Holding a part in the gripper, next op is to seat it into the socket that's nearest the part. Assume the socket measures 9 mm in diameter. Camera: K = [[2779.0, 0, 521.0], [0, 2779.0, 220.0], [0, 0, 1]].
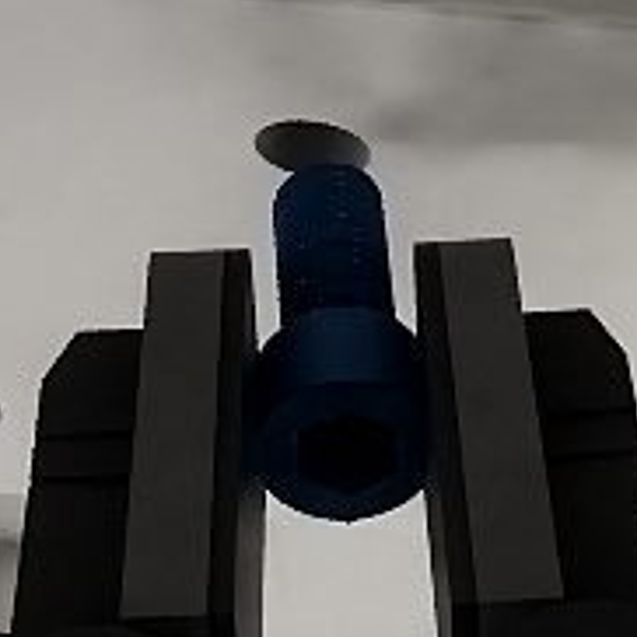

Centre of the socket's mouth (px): [312, 150]
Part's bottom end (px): [327, 202]
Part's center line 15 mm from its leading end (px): [336, 326]
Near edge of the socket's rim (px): [316, 123]
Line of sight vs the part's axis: 36.4 deg
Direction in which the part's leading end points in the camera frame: [-0.10, -0.60, 0.80]
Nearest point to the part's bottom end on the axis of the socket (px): [300, 226]
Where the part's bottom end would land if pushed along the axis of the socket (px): [338, 125]
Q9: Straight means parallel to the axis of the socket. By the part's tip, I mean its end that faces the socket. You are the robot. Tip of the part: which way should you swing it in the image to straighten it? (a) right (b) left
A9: a
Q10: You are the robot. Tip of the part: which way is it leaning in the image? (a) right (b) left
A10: b
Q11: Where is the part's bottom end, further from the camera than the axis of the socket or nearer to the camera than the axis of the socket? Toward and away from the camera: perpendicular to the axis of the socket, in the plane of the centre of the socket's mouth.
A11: Nearer
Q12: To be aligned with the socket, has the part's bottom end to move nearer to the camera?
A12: No
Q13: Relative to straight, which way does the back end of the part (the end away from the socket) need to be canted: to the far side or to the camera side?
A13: Far side
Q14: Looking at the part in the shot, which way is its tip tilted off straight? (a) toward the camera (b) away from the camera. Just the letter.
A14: b
